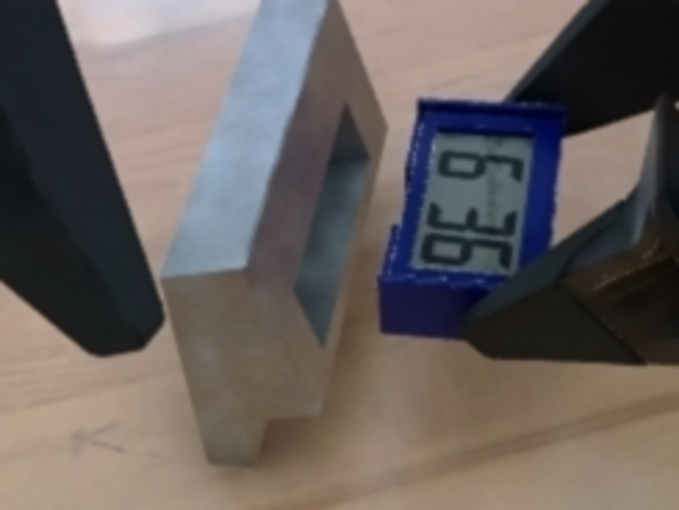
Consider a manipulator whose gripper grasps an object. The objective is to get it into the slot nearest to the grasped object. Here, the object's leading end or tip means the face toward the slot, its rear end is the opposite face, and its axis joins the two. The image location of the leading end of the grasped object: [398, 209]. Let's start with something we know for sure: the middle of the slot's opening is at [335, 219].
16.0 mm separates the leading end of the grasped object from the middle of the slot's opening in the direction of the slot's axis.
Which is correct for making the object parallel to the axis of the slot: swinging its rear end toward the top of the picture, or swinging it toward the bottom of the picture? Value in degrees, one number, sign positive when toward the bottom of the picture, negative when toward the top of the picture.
-11

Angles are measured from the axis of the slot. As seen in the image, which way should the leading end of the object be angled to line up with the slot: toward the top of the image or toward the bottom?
bottom

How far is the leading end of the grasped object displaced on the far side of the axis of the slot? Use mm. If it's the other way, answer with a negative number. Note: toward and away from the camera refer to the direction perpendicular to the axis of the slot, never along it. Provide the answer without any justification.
-1.8

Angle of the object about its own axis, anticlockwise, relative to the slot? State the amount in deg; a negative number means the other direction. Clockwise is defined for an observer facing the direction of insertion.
-1

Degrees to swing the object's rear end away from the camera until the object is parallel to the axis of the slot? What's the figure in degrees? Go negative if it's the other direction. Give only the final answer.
-10

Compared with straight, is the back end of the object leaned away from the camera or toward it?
Away from the camera
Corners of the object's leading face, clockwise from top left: [416, 95], [418, 151], [378, 335], [375, 279]
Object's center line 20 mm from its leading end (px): [488, 216]
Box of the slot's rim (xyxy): [292, 98, 370, 352]
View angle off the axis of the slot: 69°
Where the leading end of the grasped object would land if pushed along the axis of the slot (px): [332, 218]
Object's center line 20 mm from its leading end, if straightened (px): [485, 198]
